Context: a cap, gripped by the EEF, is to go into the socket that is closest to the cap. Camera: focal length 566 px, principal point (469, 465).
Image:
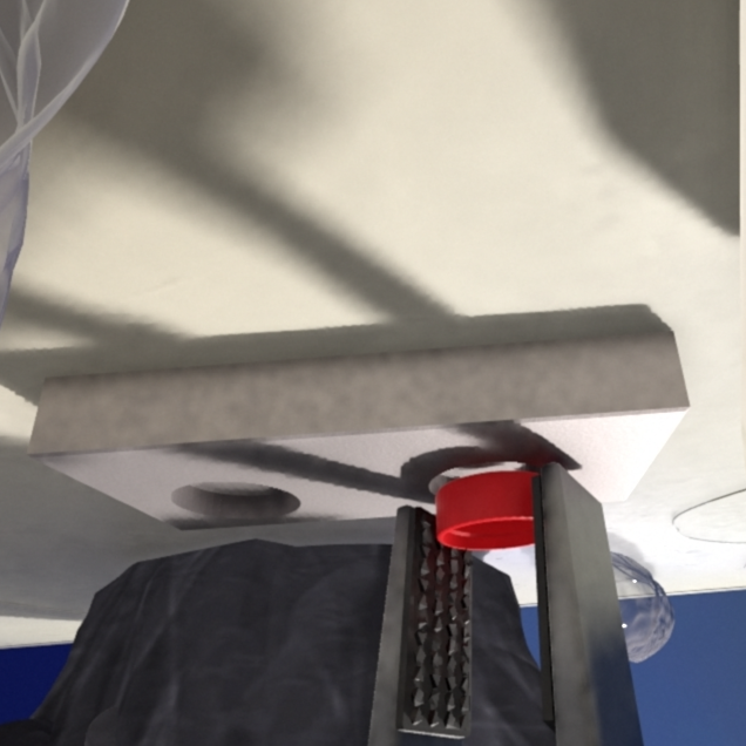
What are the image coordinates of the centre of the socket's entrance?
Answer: (490, 484)
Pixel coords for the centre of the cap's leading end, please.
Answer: (496, 490)
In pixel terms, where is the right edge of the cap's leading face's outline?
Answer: (558, 485)
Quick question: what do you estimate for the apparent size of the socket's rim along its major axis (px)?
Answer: 123
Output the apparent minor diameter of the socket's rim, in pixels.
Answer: 40
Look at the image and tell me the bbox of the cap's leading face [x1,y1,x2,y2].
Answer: [435, 468, 558, 508]
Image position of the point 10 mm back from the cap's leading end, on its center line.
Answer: (499, 529)
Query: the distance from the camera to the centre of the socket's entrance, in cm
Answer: 14.4 cm
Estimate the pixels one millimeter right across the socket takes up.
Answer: 3.9
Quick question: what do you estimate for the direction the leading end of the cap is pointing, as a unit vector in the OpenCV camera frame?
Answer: [-0.06, -0.93, 0.36]
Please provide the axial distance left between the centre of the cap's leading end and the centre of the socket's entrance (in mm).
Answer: 2.9
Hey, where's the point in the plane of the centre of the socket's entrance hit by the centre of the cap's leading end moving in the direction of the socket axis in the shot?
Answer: (495, 479)
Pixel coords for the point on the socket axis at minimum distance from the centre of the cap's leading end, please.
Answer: (490, 495)
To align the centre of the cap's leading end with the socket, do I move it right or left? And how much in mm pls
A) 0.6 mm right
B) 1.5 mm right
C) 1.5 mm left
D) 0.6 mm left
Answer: C
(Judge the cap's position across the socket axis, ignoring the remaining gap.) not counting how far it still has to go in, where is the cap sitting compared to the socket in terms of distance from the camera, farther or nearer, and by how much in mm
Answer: nearer, 3.4 mm
